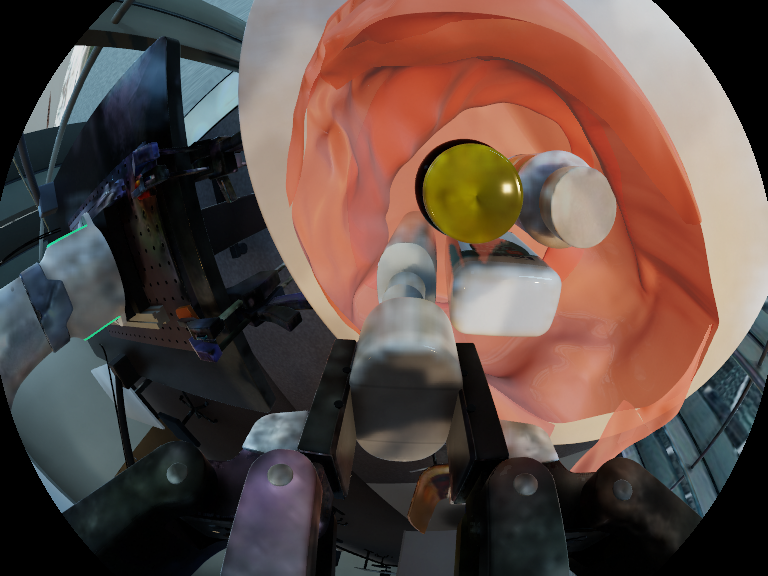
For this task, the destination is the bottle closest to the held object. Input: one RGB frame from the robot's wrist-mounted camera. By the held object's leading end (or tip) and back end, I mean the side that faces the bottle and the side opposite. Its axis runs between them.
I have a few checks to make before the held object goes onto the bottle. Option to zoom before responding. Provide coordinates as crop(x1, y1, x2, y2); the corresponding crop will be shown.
crop(260, 260, 470, 470)
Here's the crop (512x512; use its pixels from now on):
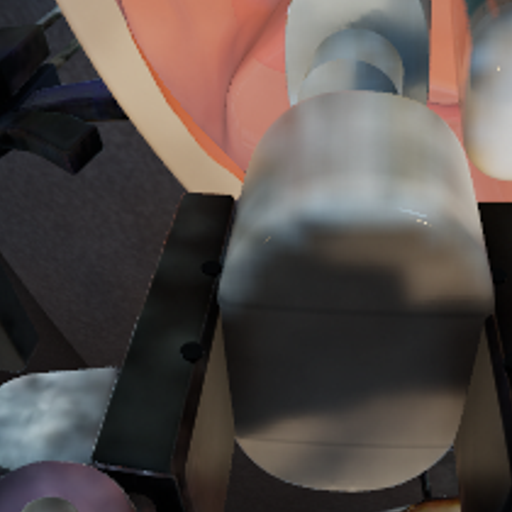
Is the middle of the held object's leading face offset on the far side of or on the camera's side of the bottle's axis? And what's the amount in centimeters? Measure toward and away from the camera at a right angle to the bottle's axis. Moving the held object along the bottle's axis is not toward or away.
0.1 cm to the camera's side
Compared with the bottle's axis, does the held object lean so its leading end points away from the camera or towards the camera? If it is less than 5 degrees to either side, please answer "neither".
neither
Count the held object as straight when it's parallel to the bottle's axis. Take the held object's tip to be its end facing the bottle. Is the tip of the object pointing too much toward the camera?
No
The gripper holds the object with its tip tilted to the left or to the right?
The tip is tilted to the left.
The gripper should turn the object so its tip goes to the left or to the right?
So the tip goes to the right.
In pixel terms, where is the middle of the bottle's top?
(348, 106)
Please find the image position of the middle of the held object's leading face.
(353, 256)
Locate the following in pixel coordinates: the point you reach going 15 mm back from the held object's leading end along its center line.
(351, 345)
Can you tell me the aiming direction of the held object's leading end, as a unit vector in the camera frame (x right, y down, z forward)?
[0.07, -0.40, 0.91]
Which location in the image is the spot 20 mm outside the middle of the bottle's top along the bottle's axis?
(334, 169)
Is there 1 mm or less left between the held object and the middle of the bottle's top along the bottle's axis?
No
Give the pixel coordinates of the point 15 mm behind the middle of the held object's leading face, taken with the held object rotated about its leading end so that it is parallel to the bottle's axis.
(338, 347)
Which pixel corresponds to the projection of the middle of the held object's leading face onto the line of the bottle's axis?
(315, 253)
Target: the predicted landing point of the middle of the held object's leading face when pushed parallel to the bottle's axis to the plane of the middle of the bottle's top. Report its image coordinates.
(375, 107)
